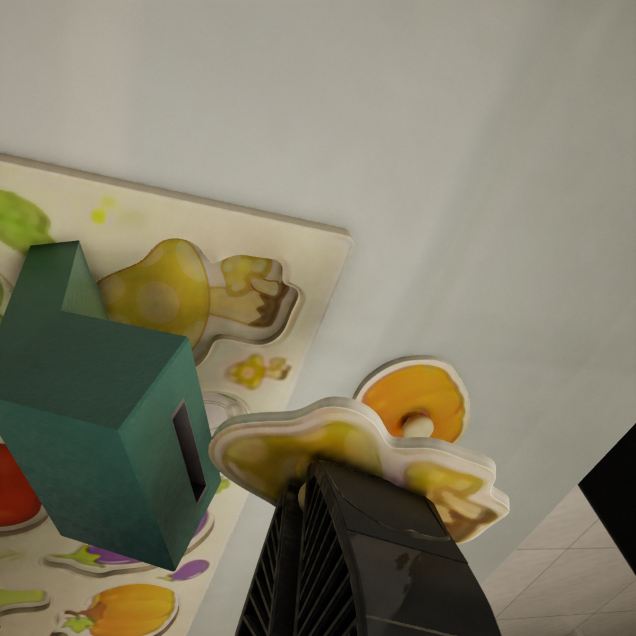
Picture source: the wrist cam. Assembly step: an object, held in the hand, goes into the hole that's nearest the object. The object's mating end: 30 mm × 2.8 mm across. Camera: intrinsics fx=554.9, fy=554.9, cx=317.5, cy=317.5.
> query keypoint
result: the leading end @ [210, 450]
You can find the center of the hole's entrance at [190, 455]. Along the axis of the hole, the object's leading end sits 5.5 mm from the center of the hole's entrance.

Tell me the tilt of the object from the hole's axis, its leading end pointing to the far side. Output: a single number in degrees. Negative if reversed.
-2

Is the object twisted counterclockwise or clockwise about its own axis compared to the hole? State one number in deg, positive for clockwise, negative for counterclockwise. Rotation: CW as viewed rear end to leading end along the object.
-2

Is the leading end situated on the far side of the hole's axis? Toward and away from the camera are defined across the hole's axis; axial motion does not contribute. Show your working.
Leading end at [210, 450], hole at [190, 455]
Gap along the axis ≈ 5.5 mm
Pushed straight in, it lands at [189, 445]
Its miss has a component of 4.4 px to the near side
Scale that way ≈ 1.69 px/mm
Offset = 4.4 / 1.69 = 2.6 mm
Final answer: No

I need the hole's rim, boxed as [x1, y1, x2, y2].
[172, 401, 206, 503]

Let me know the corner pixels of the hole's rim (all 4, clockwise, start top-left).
[184, 401], [206, 485], [196, 503], [172, 419]

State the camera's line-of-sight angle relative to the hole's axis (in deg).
67

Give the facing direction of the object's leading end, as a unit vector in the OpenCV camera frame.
[-0.97, -0.12, 0.19]

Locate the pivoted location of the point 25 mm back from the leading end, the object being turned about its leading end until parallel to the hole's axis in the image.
[311, 476]
